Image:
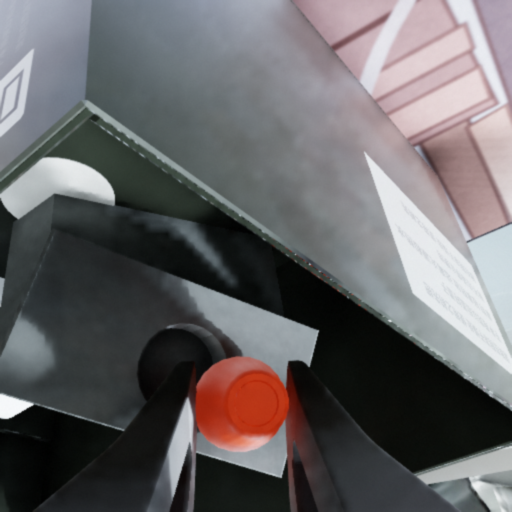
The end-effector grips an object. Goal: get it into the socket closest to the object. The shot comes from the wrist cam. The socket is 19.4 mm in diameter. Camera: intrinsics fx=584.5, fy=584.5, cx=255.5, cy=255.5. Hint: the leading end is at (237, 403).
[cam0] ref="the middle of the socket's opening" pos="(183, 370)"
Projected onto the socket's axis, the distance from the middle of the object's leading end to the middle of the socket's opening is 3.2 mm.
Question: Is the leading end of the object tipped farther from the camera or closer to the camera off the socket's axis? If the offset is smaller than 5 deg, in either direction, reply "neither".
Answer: farther

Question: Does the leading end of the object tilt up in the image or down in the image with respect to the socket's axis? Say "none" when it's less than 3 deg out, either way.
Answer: none

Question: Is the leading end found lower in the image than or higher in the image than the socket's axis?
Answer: lower

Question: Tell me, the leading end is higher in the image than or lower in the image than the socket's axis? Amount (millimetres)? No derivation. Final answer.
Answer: lower, 6.9 mm

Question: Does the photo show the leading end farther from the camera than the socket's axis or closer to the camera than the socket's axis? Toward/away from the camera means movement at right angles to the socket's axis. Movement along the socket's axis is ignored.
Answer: farther

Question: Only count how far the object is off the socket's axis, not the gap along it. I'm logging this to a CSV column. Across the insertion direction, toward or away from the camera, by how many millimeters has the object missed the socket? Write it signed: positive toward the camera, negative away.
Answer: -10.5
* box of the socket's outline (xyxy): [137, 323, 227, 418]
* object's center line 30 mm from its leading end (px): (252, 403)
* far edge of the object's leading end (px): (282, 401)
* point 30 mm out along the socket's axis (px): (230, 364)
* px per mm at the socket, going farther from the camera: 4.7
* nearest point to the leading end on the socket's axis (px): (187, 369)
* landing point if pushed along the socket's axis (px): (232, 402)
